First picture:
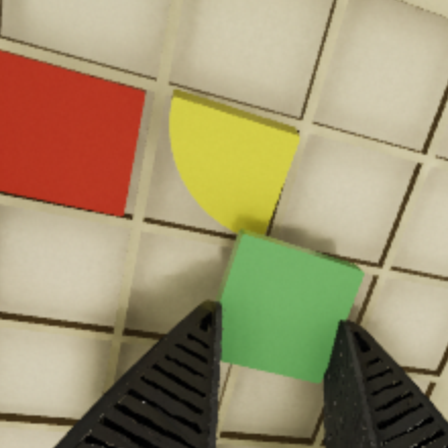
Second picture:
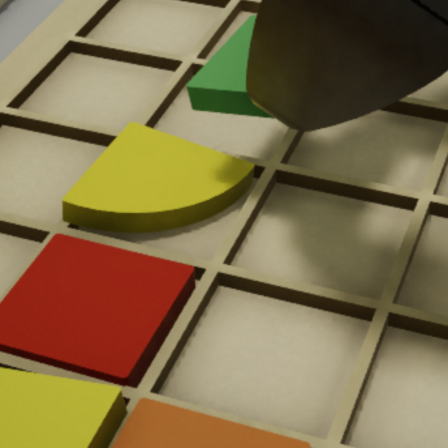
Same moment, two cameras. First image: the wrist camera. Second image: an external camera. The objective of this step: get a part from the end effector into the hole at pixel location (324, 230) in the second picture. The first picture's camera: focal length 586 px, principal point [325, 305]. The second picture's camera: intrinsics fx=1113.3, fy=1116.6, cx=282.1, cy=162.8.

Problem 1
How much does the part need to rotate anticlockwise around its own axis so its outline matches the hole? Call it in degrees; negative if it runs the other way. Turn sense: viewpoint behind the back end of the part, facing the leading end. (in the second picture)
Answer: 6

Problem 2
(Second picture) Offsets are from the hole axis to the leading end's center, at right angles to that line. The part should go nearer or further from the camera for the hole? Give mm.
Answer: Nearer, 18.1 mm.

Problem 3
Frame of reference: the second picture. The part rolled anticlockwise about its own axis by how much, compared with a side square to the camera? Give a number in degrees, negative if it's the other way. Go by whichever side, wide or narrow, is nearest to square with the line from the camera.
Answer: -30

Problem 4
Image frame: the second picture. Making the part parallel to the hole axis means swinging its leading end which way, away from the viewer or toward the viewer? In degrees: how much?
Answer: Away, 3°

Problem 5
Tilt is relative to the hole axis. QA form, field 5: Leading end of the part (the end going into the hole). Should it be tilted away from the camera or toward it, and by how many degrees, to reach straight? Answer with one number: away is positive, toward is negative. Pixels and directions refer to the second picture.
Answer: 3°

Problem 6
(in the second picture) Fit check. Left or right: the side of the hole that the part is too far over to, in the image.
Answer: Left

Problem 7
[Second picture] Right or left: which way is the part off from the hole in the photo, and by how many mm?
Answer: Left, 6.6 mm
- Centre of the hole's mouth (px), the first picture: [192, 294]
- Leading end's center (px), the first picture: [279, 305]
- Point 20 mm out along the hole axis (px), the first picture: [195, 341]
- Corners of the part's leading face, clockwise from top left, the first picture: [239, 227], [358, 265], [315, 374], [199, 347]
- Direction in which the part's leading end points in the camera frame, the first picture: [-0.26, -0.34, 0.90]
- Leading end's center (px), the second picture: [288, 77]
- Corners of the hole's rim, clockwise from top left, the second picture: [275, 168], [420, 198], [380, 301], [221, 263]
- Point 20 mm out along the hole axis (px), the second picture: [326, 137]
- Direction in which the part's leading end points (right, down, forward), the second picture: [0.17, 0.82, 0.55]
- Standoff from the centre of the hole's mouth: 20.3 mm
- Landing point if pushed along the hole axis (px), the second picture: [288, 167]
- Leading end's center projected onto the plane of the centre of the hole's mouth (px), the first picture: [266, 262]
